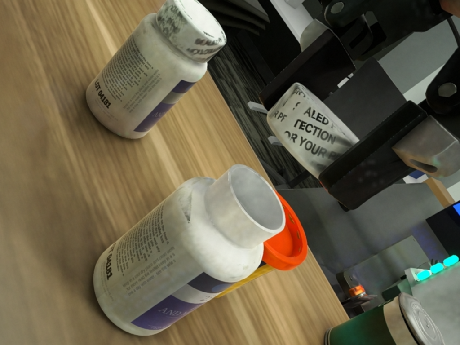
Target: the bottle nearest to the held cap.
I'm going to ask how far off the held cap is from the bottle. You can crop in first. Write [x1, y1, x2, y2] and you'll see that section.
[180, 50, 410, 280]
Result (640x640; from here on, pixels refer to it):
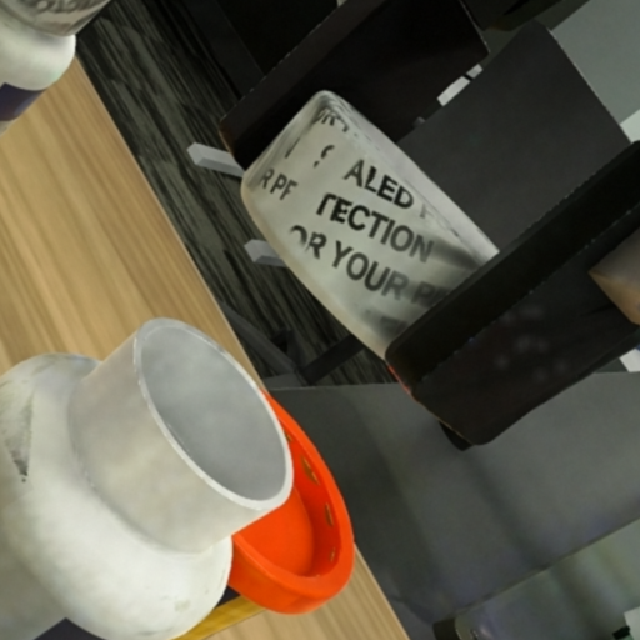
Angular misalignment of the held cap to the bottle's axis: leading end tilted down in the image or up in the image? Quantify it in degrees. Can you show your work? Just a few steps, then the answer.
Leading end at [338, 285]
10 mm back along its center line: [393, 232]
If it were straight, that would be at [397, 240]
The difference has a component of 9.0 px up in the image
At about 7.69 px/mm, that's 9.0 / 7.69 = 1.2 mm
Its rear end leans asin(1.2 / 10) = 7° that way, so its leading end points down in the image
Final answer: Down, 7 deg
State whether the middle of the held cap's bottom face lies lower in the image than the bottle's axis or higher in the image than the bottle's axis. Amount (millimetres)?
Higher, 3.6 mm
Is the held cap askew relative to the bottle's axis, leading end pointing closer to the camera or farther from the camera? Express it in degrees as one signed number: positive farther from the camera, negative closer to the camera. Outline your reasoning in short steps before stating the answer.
If it were straight, the held cap would be seen about 71° from end-on
It's seen about 81° from end-on
Its rear end leans 81 - 71 = 10° farther from the camera, so its leading end points closer to the camera
Final answer: -10
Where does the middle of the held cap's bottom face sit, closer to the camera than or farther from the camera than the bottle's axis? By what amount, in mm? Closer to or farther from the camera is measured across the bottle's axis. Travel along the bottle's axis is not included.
Farther, 6.3 mm
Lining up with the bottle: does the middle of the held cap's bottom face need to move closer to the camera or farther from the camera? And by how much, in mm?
Closer, 6.3 mm
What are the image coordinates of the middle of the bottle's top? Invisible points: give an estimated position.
[216, 409]
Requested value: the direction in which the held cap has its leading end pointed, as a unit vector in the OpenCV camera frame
[-0.67, 0.68, 0.31]
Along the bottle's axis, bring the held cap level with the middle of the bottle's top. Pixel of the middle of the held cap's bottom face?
[217, 377]
